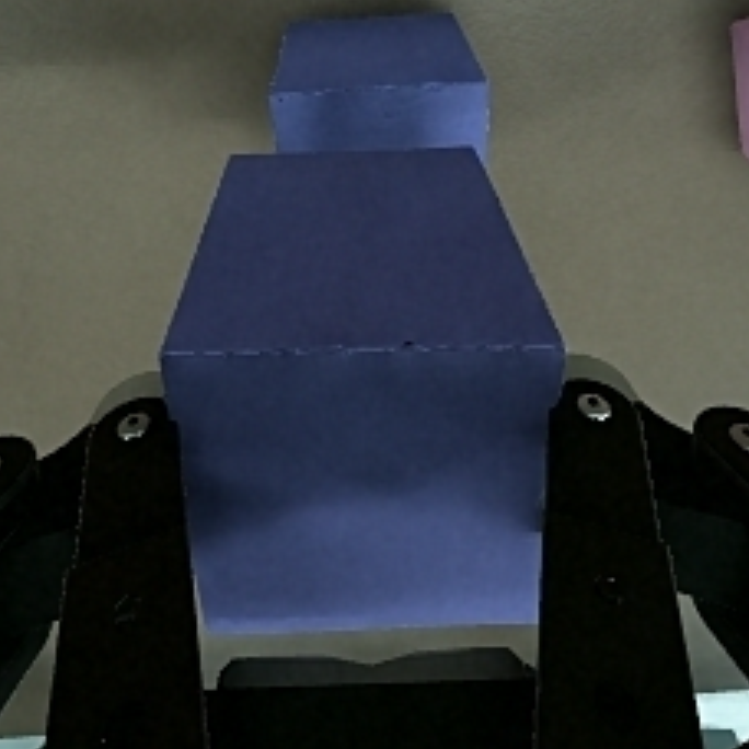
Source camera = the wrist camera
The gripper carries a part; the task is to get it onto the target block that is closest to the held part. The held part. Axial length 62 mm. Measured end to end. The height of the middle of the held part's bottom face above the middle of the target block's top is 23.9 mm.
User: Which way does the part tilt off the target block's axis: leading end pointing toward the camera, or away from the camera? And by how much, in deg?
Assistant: Away, 6.9°

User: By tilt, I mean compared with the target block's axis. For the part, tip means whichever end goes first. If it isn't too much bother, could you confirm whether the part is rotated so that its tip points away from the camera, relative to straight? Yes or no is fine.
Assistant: Yes

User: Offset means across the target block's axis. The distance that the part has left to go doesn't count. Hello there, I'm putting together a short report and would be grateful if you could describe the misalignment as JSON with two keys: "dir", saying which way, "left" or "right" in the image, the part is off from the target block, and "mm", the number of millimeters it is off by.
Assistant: {"dir": "left", "mm": 9.2}

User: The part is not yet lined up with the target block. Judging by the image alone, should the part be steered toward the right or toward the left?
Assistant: Toward the right

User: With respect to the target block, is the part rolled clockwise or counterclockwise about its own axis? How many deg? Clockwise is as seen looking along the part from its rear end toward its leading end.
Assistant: Clockwise, 1.1°

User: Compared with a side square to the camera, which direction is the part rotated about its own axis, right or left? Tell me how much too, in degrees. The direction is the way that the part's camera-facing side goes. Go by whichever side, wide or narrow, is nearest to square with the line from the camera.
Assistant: Left, 0.5°

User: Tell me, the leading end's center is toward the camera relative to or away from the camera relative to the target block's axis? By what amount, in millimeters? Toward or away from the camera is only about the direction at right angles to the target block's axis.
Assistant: Away, 3.5 mm

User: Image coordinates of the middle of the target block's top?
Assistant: [384, 180]

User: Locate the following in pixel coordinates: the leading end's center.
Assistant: [356, 250]

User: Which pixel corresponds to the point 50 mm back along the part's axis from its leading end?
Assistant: [364, 434]

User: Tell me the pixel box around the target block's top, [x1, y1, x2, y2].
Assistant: [267, 80, 491, 266]

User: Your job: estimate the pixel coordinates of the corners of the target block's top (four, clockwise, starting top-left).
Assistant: [267, 95], [491, 80], [485, 253], [290, 266]

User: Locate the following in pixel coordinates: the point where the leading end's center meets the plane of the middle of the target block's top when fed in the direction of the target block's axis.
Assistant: [354, 192]

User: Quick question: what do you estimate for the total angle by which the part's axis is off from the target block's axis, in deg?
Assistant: 6.9°
